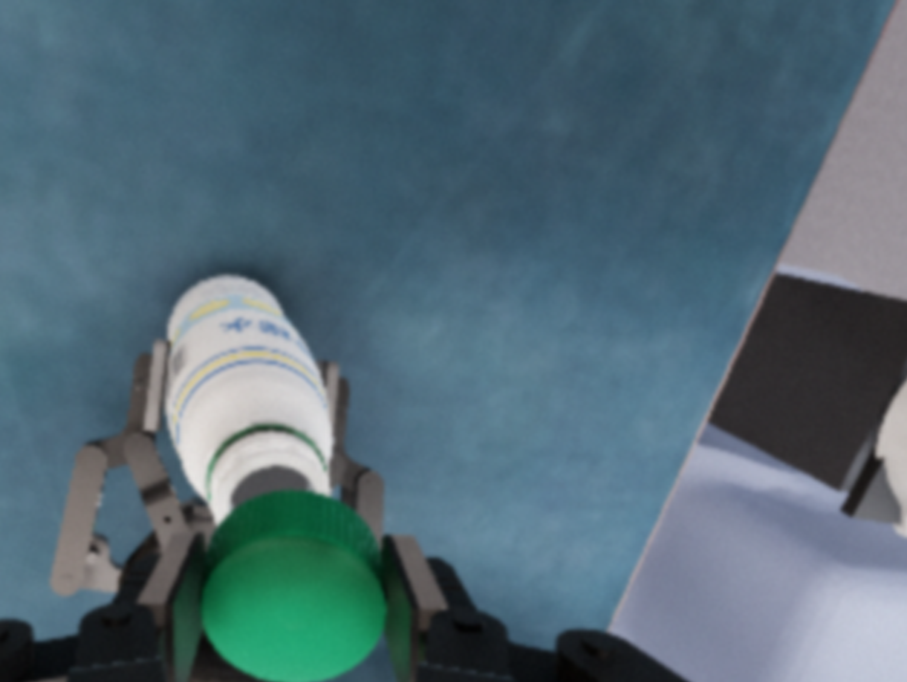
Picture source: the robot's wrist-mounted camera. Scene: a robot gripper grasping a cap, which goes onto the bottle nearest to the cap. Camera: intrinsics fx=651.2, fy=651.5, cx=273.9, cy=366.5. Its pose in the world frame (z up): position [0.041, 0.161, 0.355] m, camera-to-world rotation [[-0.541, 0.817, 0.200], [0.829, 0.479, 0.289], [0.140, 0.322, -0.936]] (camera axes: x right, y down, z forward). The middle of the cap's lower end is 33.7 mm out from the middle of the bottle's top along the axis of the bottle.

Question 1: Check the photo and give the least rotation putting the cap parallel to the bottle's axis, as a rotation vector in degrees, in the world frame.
[-7, -7, 0]
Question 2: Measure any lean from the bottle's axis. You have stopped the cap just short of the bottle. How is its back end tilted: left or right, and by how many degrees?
Left, 10°
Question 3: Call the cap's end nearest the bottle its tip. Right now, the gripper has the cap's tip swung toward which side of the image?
Right
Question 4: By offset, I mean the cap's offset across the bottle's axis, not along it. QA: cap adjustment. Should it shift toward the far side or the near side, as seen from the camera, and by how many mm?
Far side, 3.9 mm
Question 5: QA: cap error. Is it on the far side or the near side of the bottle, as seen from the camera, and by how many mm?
Near side, 3.9 mm
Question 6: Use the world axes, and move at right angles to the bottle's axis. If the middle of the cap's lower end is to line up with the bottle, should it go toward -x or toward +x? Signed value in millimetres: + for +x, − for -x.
3.3
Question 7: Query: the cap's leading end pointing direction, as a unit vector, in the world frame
[-0.12, 0.13, -0.99]
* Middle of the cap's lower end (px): [293, 564]
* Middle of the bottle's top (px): [273, 506]
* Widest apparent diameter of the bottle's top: 118 px
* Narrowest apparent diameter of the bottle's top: 101 px
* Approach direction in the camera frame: [-0.14, -0.32, 0.94]
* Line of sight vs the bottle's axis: 32°
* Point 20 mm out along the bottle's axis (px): [284, 546]
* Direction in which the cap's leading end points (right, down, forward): [0.03, -0.35, 0.94]
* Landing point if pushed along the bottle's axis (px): [273, 494]
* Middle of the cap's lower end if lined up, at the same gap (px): [293, 578]
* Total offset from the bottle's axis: 4.0 mm
